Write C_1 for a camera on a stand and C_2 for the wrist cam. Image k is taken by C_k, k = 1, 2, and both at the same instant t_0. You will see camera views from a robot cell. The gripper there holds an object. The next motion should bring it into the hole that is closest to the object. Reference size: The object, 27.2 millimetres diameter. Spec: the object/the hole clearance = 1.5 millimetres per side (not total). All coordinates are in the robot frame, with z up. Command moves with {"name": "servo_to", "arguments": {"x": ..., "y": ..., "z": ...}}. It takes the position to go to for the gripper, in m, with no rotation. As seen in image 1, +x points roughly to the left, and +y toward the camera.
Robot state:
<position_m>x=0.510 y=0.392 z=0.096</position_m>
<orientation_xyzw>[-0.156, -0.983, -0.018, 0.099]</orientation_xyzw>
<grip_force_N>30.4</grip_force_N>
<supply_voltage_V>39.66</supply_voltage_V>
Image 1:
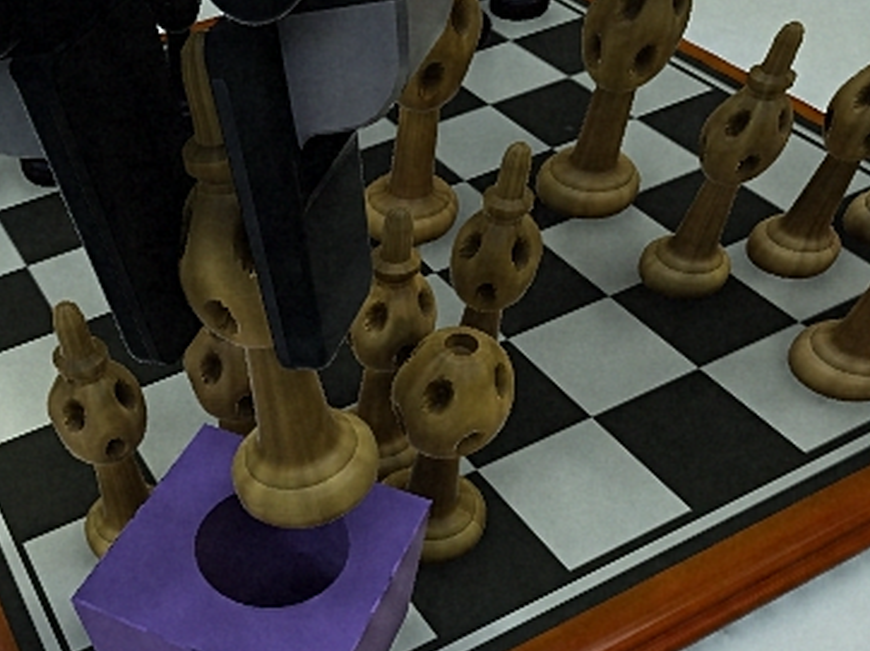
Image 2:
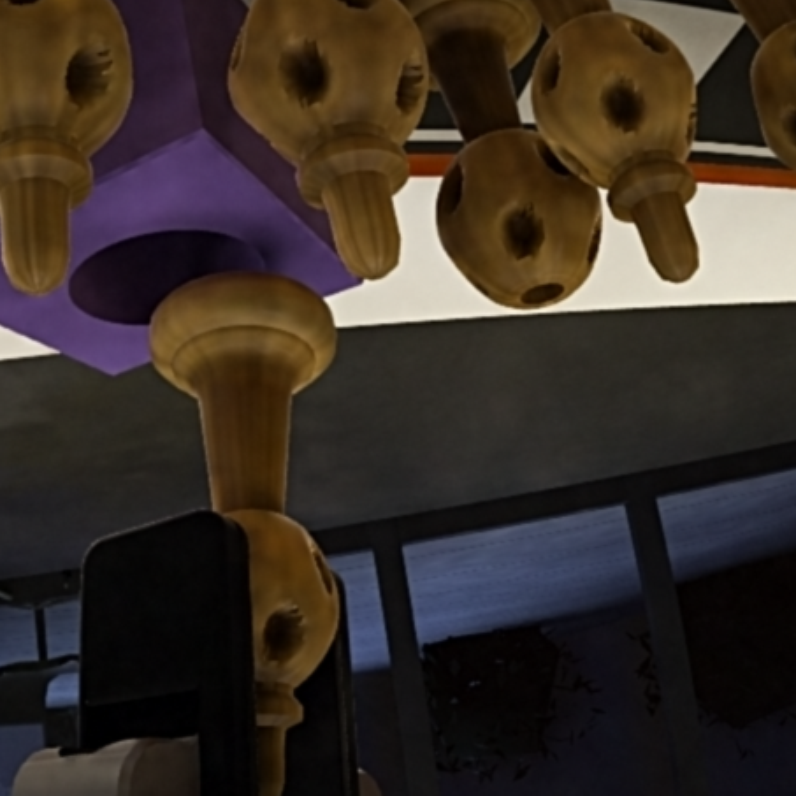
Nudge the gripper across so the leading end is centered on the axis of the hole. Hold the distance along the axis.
{"name": "servo_to", "arguments": {"x": 0.516, "y": 0.400, "z": 0.096}}
